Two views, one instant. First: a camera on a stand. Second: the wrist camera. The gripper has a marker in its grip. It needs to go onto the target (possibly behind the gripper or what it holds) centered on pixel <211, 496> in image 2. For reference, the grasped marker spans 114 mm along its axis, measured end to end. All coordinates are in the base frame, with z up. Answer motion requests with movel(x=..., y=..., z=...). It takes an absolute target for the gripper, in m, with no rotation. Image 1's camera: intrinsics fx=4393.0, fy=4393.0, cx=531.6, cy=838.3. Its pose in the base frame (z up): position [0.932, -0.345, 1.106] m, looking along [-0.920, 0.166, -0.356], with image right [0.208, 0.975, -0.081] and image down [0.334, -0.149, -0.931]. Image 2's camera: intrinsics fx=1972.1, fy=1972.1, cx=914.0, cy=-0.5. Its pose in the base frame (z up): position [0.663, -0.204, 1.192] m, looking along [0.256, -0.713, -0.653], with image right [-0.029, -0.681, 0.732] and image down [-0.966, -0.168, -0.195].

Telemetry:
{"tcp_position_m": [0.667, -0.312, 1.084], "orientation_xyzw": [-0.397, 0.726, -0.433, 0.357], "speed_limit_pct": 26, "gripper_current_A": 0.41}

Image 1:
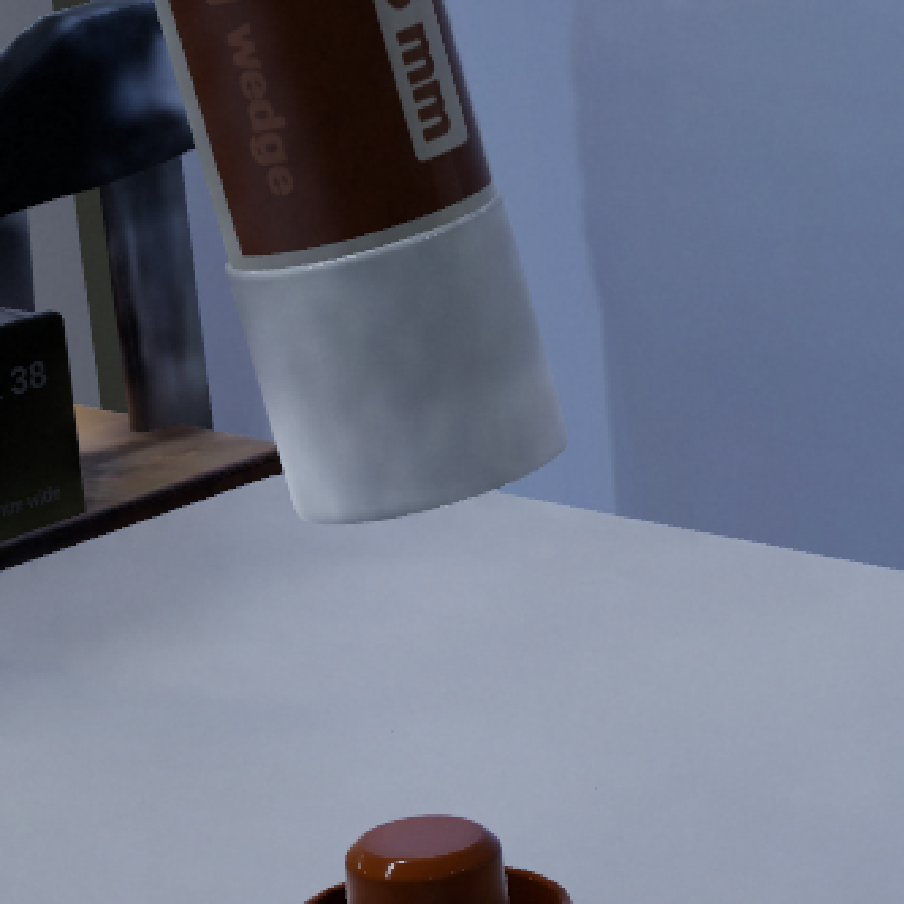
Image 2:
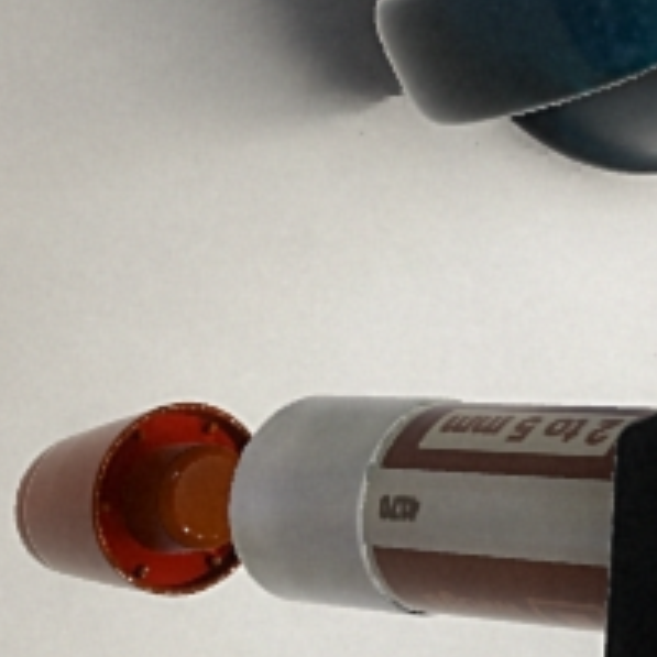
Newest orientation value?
[-0.397, 0.726, -0.433, 0.357]
